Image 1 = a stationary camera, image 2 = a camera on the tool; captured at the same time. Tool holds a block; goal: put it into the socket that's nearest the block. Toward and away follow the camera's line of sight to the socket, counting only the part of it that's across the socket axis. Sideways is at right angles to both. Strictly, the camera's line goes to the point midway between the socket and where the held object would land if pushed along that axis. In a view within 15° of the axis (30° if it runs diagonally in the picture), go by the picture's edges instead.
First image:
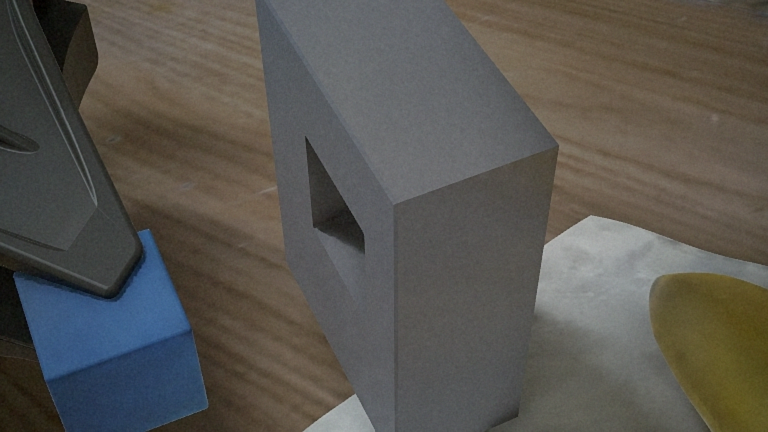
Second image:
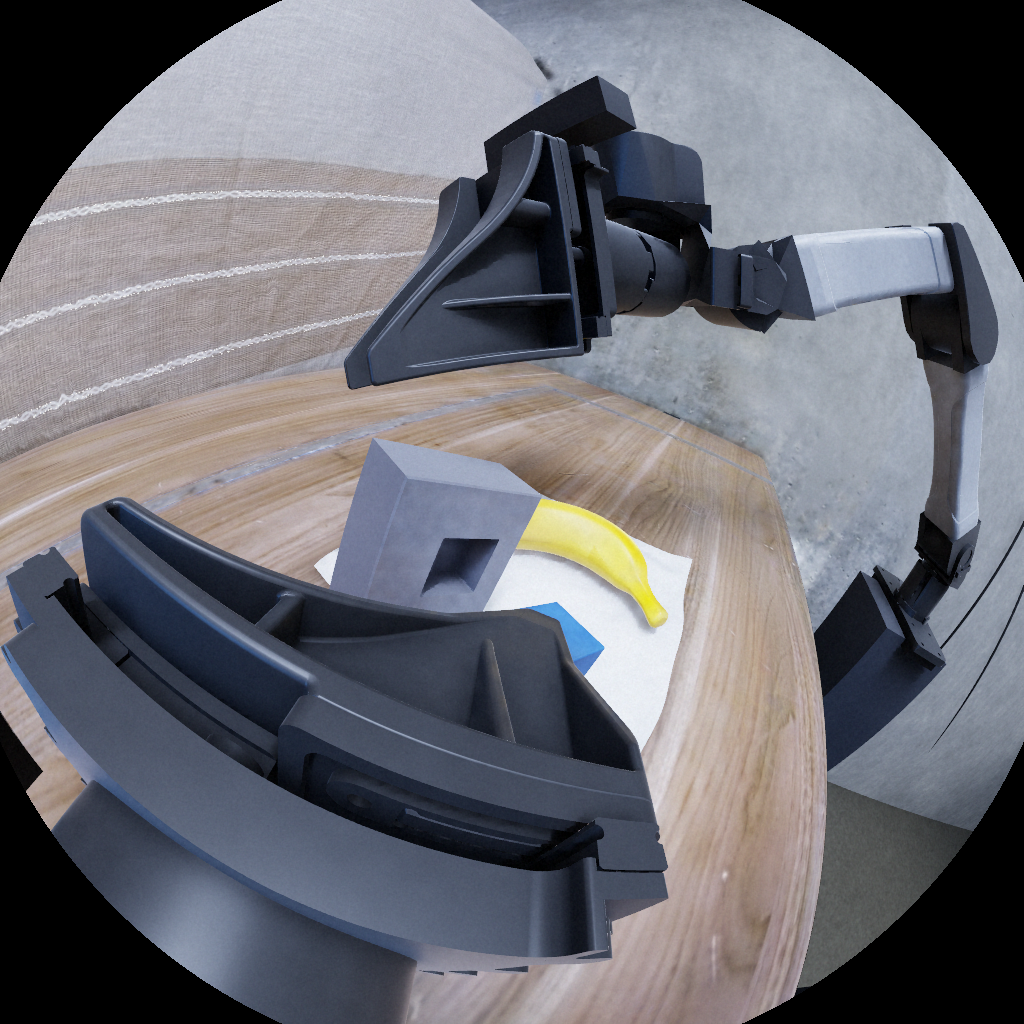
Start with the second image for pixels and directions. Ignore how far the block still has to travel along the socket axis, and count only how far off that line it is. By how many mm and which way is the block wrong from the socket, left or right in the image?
0.8 mm right

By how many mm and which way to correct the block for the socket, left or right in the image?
0.8 mm left

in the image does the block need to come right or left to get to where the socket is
left

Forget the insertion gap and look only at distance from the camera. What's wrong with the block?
Too far from the camera.

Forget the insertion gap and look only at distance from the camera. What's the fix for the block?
Move it toward the camera.
